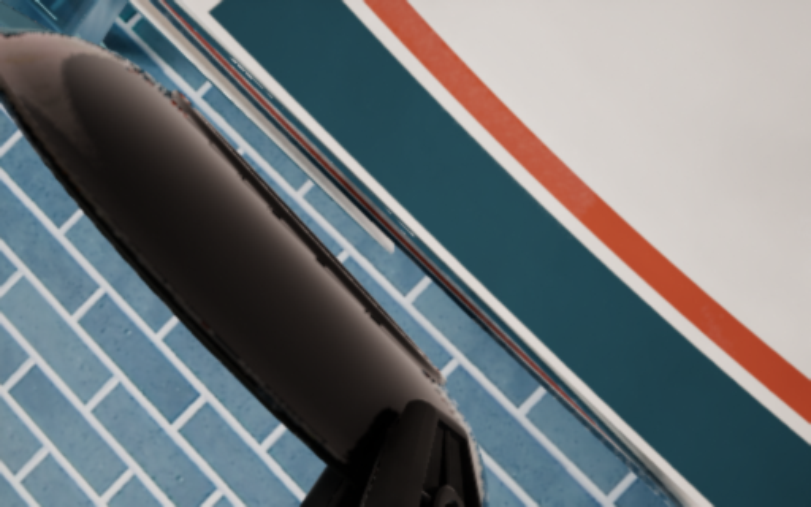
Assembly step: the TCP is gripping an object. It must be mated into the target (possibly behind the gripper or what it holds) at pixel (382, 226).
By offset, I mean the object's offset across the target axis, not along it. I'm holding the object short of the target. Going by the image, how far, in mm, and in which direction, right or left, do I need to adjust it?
9 mm, right
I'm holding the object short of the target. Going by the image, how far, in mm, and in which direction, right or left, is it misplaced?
9 mm, left
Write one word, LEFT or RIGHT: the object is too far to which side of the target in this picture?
LEFT
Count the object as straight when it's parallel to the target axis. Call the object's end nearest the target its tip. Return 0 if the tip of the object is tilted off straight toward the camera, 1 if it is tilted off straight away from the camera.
1
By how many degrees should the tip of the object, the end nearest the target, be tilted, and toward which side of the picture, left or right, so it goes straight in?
3° to the left
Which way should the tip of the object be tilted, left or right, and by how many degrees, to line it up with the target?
Left, 3 degrees
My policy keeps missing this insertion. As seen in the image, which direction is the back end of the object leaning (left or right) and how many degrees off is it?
Left, 3 degrees
